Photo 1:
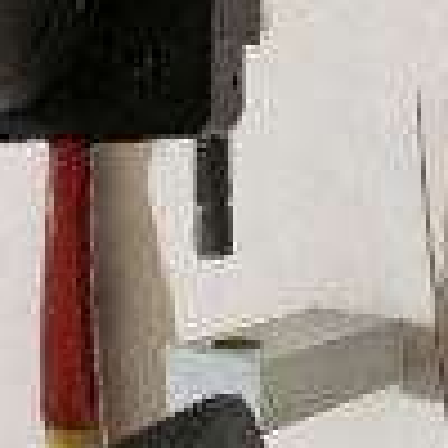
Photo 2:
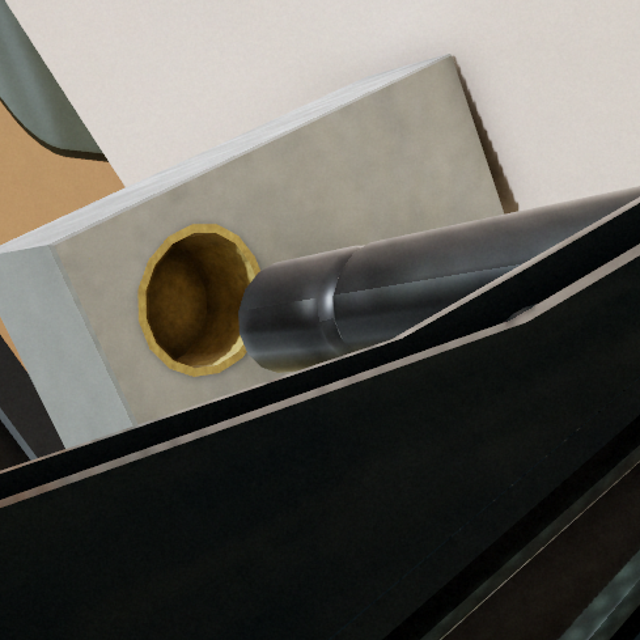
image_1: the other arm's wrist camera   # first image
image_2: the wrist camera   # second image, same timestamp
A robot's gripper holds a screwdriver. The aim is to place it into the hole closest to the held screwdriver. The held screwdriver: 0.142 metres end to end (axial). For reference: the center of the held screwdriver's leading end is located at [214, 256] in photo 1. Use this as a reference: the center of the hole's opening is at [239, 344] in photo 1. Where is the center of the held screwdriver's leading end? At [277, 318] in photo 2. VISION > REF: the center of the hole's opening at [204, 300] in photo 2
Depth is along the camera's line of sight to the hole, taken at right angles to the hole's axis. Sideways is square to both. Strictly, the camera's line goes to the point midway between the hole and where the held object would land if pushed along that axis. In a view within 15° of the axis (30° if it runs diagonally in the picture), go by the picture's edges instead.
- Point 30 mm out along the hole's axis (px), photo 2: [389, 282]
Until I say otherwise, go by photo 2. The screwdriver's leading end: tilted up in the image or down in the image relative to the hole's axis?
Down
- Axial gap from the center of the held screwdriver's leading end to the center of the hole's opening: 23.0 mm
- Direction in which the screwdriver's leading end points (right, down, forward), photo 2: [-0.72, 0.08, 0.69]
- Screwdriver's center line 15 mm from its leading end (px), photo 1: [211, 195]
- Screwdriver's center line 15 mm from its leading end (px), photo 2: [387, 301]
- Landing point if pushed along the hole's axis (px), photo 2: [142, 328]
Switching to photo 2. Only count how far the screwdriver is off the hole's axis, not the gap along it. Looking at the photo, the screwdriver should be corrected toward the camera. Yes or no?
No
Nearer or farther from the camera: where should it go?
farther
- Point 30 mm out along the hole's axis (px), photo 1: [236, 225]
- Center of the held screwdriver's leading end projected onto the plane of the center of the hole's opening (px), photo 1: [216, 349]
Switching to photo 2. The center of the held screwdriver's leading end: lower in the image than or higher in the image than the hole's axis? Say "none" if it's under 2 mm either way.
Lower
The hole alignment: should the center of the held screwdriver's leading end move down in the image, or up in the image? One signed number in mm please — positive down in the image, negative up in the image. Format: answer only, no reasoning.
-2.5
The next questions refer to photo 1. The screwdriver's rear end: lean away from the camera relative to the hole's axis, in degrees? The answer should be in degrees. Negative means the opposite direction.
2
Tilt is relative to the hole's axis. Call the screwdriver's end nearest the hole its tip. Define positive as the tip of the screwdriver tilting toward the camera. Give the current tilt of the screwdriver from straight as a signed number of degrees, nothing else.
2
